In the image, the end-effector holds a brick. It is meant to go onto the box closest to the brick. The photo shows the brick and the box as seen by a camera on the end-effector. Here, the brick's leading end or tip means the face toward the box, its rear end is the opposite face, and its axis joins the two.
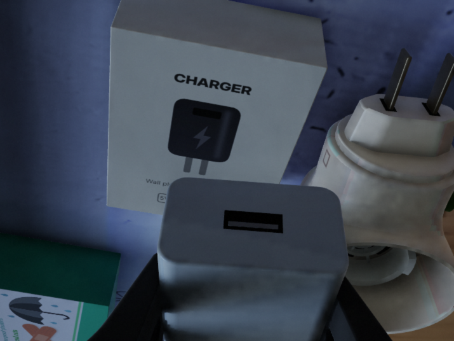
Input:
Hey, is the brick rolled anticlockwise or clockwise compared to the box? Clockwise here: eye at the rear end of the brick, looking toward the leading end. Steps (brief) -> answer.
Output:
Across its leading end, its midline runs from [176, 238] to [315, 249]
Matched to the box, that would run from [177, 232] to [312, 254]
So it's rolled about 8° anticlockwise
Answer: Anticlockwise
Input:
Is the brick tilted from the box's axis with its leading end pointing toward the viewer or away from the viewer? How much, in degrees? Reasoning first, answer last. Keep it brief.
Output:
If it were straight, the brick would be seen about 55° from end-on
It's seen about 52° from end-on
Its rear end leans 55 - 52 = 3° toward the viewer, so its leading end points away from the viewer
Answer: 3° away
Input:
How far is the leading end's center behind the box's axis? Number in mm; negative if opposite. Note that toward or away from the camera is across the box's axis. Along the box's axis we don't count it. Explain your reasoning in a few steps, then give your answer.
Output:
Leading end at [245, 243], box at [199, 148]
Gap along the axis ≈ 32.3 mm
Pushed straight on, it lands at [248, 156]
Its miss has a component of 4.7 px away from the viewer
Scale that way ≈ 2.33 px/mm
Offset = 4.7 / 2.33 = 2.0 mm
Answer: 2.0
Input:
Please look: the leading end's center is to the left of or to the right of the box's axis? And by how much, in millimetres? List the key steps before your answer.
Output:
Leading end at [245, 243], box at [199, 148]
Gap along the axis ≈ 32.3 mm
Pushed straight on, it lands at [248, 156]
Its miss has a component of 49.5 px to the right
Scale that way ≈ 3.27 px/mm
Offset = 49.5 / 3.27 = 15.1 mm
Answer: 15.1 mm right
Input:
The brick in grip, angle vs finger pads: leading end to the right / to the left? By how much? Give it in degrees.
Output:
0°
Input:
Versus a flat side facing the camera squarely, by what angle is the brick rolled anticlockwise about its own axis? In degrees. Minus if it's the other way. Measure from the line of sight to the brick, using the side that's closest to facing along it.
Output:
-4
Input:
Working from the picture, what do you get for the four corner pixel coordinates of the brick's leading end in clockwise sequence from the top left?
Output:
[174, 174], [333, 186], [300, 297], [177, 287]
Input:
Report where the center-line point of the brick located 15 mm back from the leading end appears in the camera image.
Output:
[244, 293]
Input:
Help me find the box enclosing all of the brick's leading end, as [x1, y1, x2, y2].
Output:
[174, 174, 333, 297]
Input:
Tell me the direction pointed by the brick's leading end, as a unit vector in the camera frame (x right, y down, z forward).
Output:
[0.07, -0.71, 0.70]
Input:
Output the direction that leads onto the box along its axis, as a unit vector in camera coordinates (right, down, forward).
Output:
[0.07, -0.75, 0.66]
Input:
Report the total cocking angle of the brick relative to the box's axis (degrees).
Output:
3
